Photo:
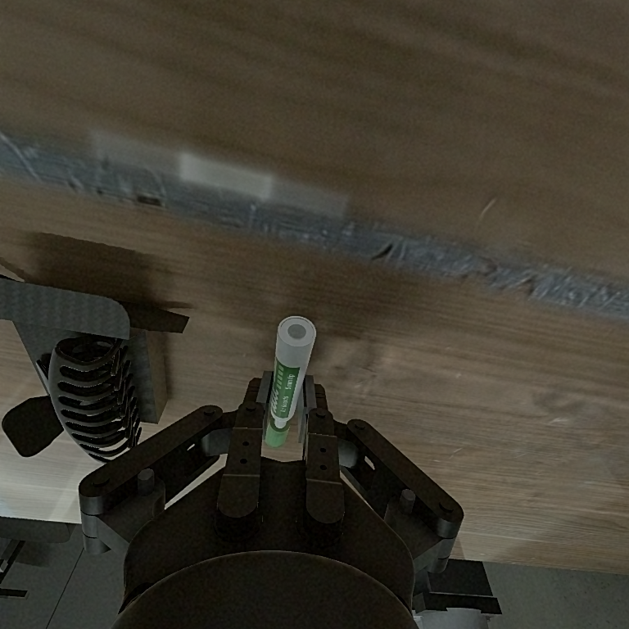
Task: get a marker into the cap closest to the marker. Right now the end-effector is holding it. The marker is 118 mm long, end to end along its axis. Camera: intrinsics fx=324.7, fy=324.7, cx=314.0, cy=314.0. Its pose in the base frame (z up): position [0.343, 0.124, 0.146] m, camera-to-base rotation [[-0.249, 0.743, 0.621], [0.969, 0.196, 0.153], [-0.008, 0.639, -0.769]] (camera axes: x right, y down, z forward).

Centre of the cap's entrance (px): (280, 422)
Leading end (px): (278, 427)
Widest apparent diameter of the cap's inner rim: 13 px
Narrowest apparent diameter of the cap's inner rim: 11 px
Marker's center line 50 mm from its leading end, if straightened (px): (292, 386)
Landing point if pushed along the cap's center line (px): (277, 428)
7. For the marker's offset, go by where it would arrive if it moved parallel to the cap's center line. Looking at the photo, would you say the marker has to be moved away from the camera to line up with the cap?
Yes
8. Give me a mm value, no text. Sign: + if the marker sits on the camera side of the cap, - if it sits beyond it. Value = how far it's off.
5.5
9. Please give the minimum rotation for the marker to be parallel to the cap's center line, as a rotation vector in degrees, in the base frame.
[0, -9, -5]
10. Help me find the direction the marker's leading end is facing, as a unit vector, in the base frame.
[0.98, 0.10, -0.16]
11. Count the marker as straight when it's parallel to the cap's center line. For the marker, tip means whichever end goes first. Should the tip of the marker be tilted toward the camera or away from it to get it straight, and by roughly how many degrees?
Toward the camera, 10°
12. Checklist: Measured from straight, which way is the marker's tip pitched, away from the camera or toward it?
The tip is pitched 10° away from the camera.
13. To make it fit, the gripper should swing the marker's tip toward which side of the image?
Left
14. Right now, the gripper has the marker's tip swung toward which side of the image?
Right
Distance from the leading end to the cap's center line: 5.5 mm
